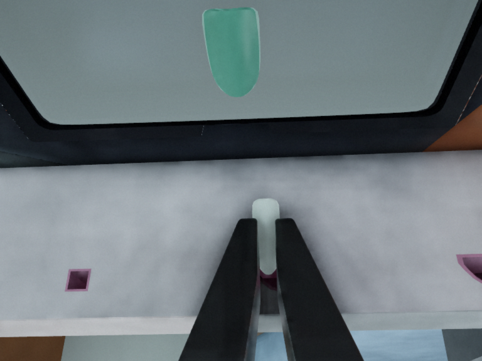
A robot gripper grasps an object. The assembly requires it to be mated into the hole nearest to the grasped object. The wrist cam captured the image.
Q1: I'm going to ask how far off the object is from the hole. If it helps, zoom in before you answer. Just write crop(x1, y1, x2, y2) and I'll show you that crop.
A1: crop(200, 160, 350, 310)
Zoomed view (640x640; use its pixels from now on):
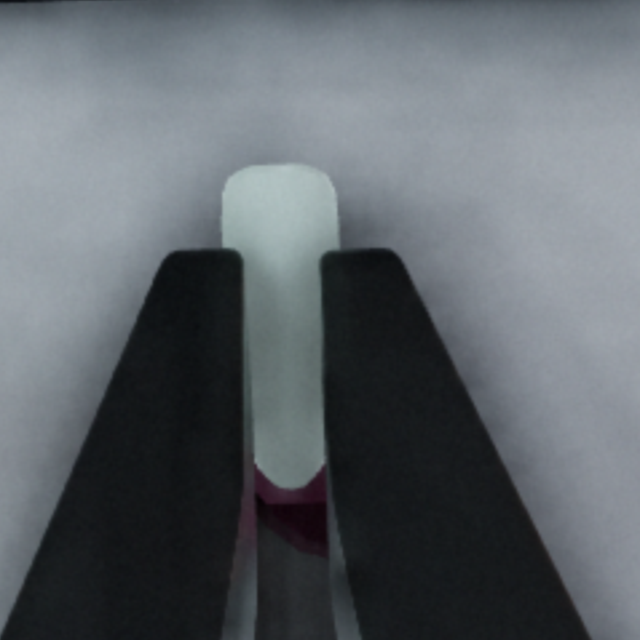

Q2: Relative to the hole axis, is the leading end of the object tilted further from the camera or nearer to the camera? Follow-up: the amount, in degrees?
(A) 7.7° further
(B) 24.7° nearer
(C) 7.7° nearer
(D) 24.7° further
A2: B

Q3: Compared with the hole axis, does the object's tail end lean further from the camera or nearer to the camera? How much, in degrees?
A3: further, 24.7°
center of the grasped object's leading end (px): [291, 483]
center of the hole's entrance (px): [333, 490]
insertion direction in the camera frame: [0.07, 0.51, 0.86]
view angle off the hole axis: 19.3°
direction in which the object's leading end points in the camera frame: [0.06, 0.82, 0.57]
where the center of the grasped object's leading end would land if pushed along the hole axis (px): [291, 489]
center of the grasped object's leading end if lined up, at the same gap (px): [333, 483]
